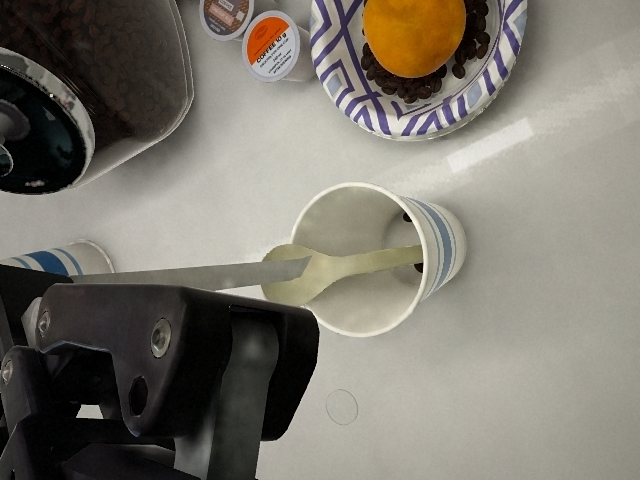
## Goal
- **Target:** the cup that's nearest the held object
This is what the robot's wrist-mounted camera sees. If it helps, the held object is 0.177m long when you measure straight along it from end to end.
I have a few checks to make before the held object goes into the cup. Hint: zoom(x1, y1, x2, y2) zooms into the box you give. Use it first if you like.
zoom(250, 90, 530, 370)
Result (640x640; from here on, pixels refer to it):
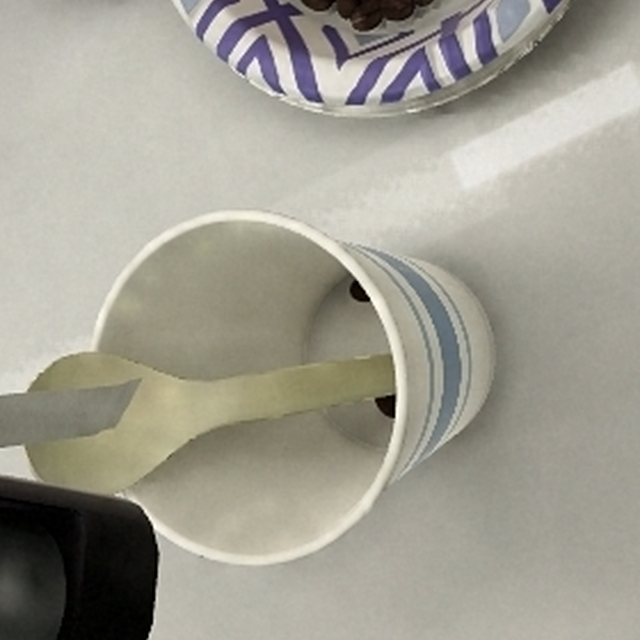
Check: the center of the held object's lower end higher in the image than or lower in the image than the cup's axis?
Higher
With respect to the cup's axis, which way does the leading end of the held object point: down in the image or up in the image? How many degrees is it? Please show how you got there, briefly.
Leading end at [128, 403]
30 mm back along its center line: [48, 411]
If it were straight, that would be at [49, 418]
The difference has a component of 7.3 px up in the image
At about 5.18 px/mm, that's 7.3 / 5.18 = 1.4 mm
Its tail end leans asin(1.4 / 30) = 3° that way, so its leading end points down in the image
Final answer: 3° down
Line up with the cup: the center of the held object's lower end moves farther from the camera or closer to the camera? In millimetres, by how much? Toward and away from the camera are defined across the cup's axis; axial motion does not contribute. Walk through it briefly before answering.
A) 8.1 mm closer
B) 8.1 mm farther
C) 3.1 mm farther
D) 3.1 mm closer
Leading end at [128, 403], cup at [238, 388]
Gap along the axis ≈ 66.0 mm
Pushed straight in, it lands at [265, 377]
Its miss has a component of 29.5 px closer to the camera
Scale that way ≈ 3.62 px/mm
Offset = 29.5 / 3.62 = 8.1 mm
Final answer: B
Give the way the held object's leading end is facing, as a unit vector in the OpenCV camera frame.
[0.50, -0.02, 0.87]
